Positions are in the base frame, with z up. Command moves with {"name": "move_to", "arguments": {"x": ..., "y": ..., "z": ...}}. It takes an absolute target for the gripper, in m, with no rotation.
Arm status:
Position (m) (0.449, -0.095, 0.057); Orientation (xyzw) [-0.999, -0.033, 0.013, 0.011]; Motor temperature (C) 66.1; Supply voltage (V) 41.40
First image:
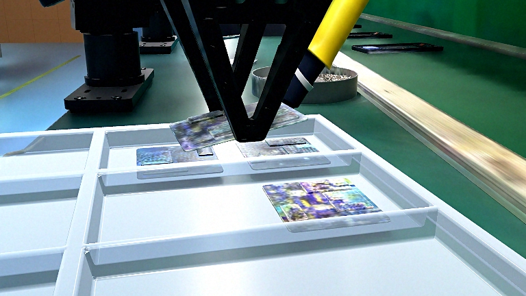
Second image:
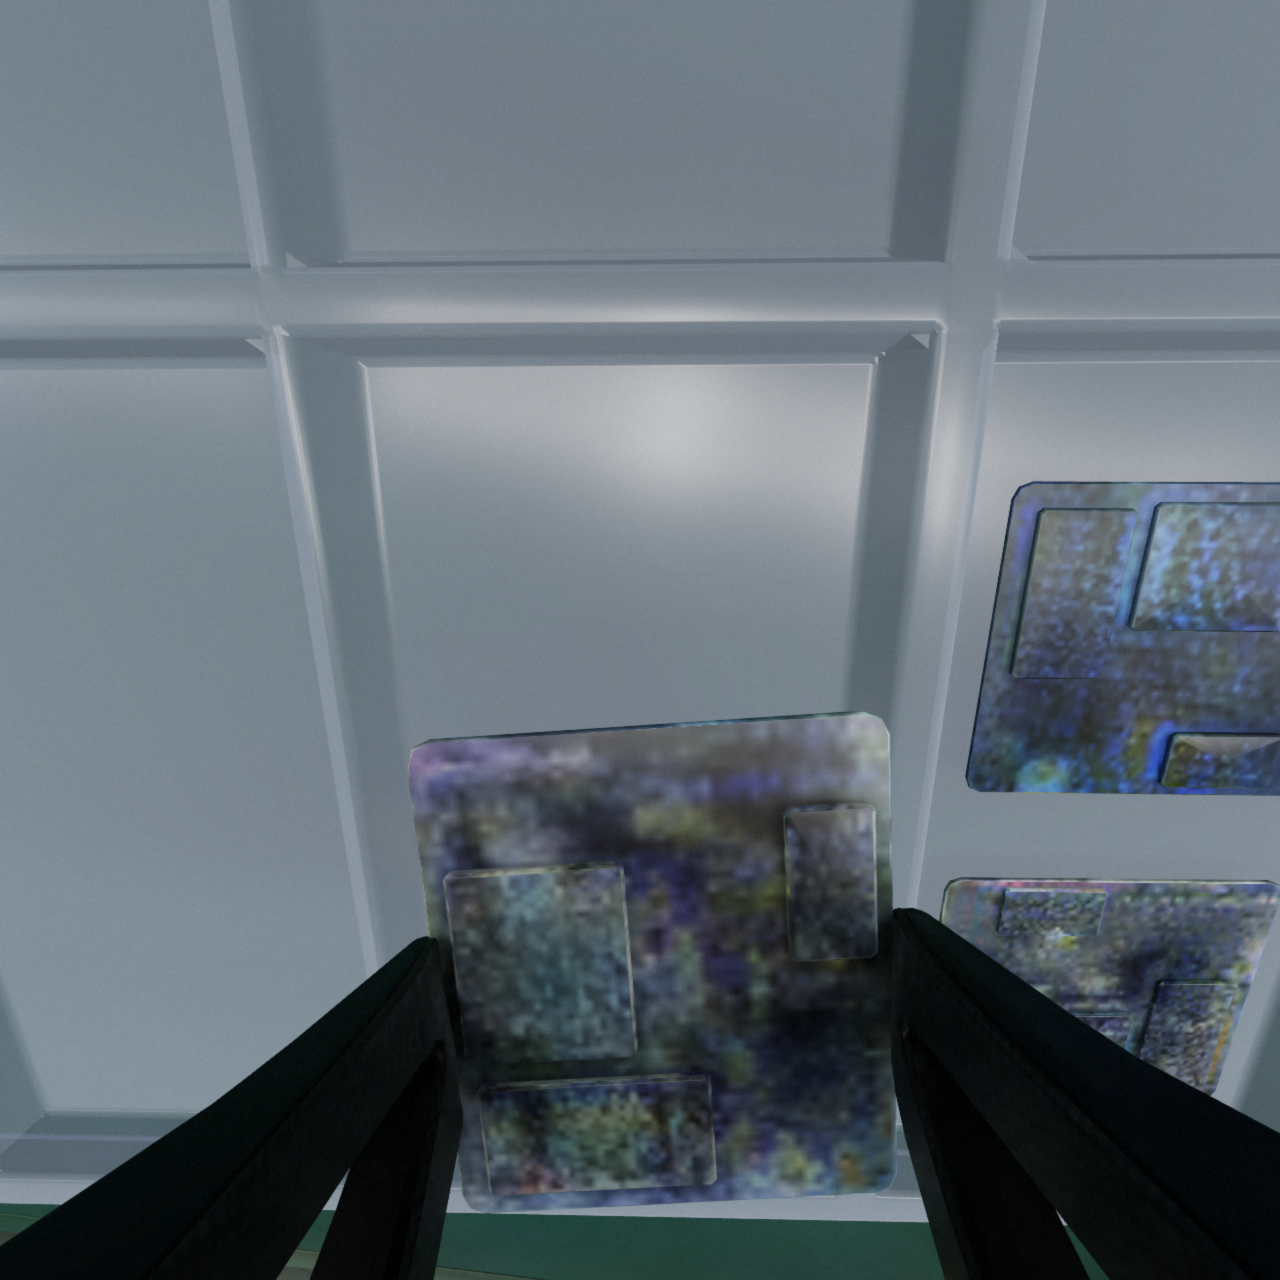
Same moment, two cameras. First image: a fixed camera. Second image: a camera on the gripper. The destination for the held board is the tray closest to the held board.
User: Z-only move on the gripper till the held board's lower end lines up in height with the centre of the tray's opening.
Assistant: {"name": "move_to", "arguments": {"x": 0.449, "y": -0.095, "z": 0.021}}
